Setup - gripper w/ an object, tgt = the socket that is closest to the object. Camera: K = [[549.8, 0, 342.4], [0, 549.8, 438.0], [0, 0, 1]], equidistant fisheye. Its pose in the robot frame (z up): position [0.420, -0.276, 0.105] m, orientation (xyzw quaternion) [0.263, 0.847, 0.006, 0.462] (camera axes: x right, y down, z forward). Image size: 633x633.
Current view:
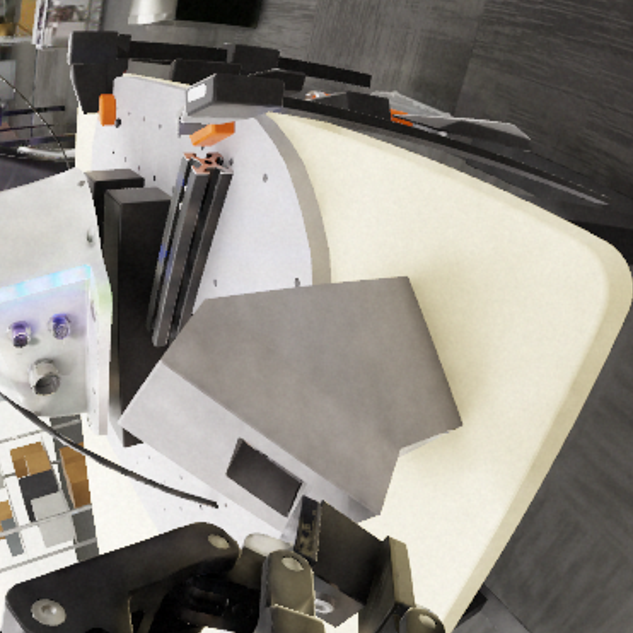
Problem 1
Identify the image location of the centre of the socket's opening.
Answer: (265,481)

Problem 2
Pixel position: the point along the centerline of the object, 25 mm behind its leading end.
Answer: (319,600)

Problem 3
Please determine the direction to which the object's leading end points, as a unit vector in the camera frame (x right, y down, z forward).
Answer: [0.24, -0.70, 0.67]

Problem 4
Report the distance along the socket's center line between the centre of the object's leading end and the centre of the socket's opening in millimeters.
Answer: 11.1 mm

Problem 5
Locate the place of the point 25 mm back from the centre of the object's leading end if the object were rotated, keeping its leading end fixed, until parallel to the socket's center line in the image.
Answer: (315,602)

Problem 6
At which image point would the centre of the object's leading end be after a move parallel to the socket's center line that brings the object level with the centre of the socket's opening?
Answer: (348,509)

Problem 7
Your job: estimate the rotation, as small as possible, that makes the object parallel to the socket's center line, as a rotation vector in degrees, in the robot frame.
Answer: [0, 5, -4]

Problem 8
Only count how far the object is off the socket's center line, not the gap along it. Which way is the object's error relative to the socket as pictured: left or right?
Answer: Right

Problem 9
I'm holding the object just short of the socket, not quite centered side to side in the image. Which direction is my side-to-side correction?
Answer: Leftward.

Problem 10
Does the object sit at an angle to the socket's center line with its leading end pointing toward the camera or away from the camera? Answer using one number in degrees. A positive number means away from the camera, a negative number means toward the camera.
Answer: +7

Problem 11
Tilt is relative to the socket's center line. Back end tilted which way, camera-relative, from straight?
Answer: Toward the camera.

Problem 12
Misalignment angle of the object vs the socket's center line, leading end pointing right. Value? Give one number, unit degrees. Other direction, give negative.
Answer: -1

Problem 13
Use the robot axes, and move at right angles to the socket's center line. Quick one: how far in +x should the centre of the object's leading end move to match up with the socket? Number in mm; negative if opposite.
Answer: +10.5

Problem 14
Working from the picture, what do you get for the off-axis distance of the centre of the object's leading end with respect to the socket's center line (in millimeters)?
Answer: 31.1 mm
